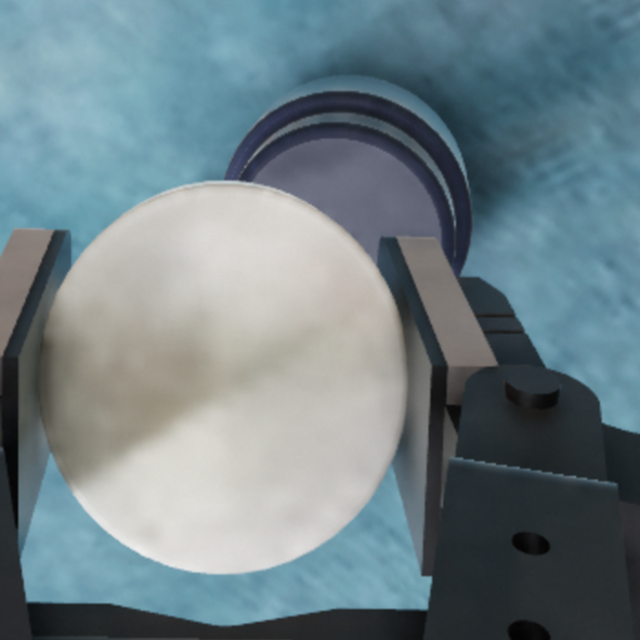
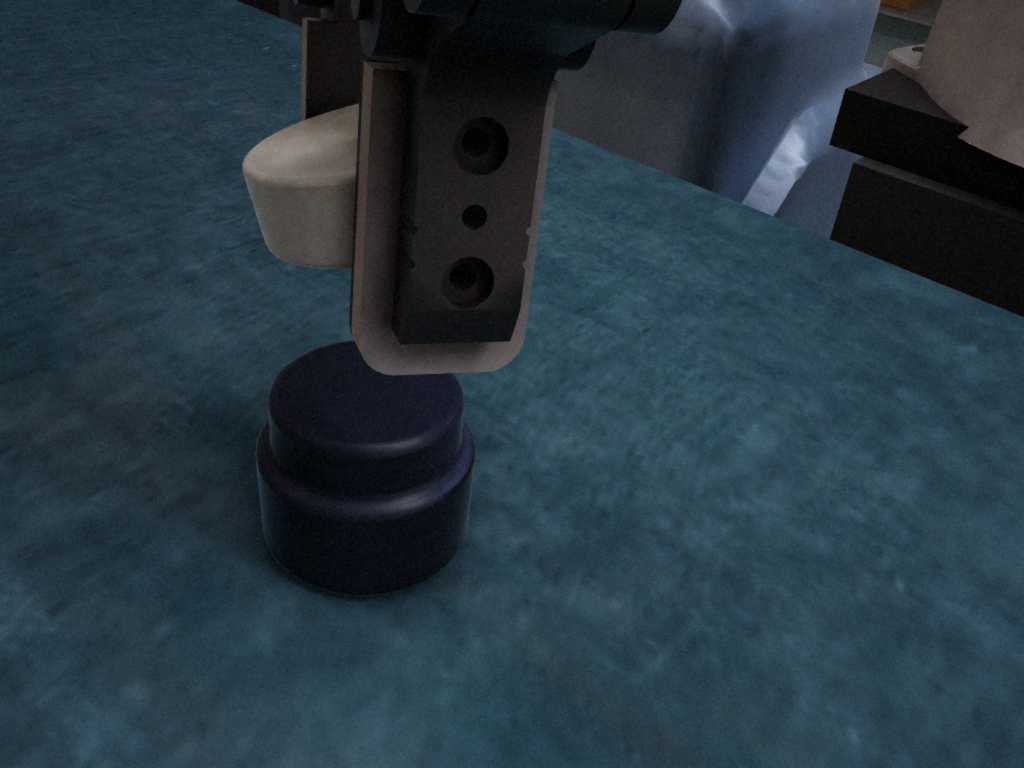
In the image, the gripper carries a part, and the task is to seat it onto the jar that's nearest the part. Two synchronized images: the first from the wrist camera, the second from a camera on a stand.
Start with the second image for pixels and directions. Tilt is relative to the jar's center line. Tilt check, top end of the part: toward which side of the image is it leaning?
Left

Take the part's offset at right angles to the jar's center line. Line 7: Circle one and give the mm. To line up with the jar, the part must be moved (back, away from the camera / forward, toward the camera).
Back, away from the camera, 9 mm

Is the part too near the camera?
Yes

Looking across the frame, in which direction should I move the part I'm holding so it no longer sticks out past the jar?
To the left.

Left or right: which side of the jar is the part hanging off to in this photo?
right

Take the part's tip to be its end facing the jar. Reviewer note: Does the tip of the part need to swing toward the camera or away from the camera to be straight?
The tip needs to swing 7° away from the camera.
